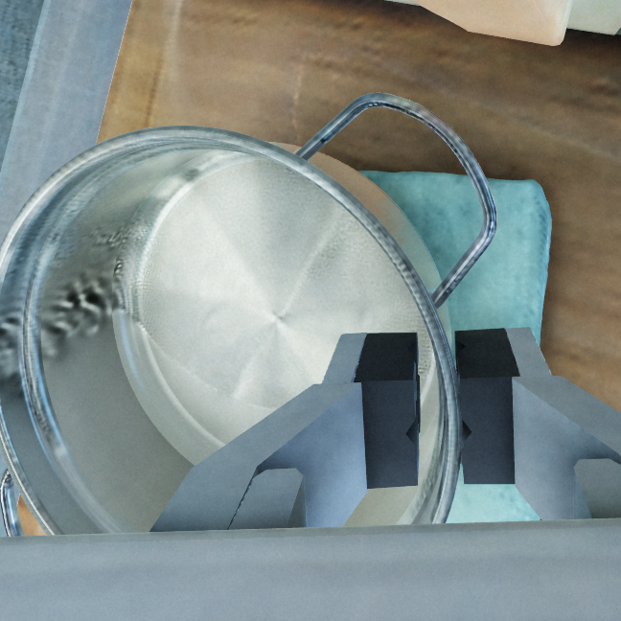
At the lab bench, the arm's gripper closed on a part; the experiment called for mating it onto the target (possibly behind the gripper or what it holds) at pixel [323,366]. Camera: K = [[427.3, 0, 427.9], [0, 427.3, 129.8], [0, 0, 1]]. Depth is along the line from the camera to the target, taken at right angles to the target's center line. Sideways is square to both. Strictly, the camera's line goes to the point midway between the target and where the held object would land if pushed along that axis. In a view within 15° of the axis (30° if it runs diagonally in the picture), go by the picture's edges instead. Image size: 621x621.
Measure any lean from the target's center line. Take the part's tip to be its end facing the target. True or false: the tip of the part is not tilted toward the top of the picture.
False
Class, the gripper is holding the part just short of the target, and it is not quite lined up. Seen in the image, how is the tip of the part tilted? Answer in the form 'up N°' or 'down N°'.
up 7°
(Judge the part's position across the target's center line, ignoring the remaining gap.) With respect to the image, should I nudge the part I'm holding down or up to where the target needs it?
down
